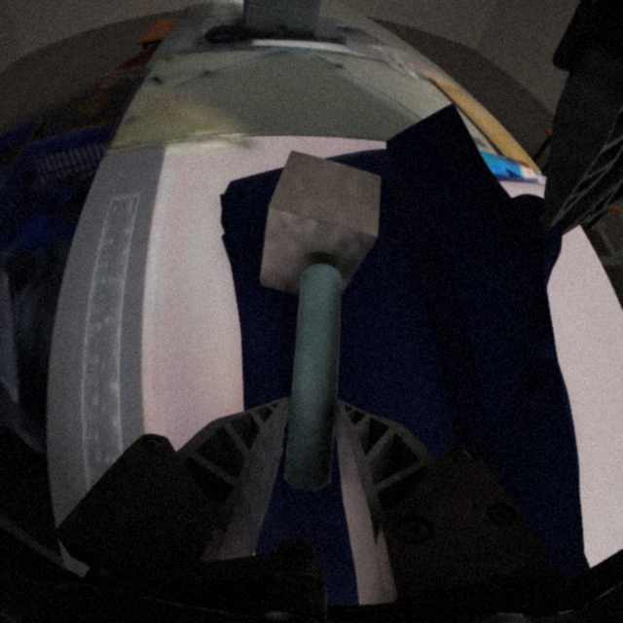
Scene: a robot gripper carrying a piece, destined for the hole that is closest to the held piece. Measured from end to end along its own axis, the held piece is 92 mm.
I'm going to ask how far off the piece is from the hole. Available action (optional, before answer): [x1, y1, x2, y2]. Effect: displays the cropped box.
[240, 230, 420, 410]
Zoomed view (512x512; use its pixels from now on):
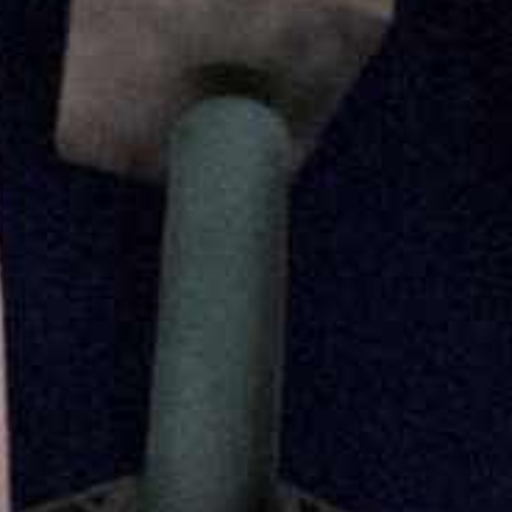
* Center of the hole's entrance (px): x=234, y=98
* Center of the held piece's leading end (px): x=232, y=113
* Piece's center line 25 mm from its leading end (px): x=222, y=264
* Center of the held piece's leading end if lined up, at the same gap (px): x=233, y=105
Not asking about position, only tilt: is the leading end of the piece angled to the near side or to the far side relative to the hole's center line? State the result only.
Near side
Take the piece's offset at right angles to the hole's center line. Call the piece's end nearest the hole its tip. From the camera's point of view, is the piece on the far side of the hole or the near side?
The far side
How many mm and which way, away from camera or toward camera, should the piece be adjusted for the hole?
2.2 mm toward the camera.
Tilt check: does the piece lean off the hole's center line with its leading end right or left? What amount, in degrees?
7° left
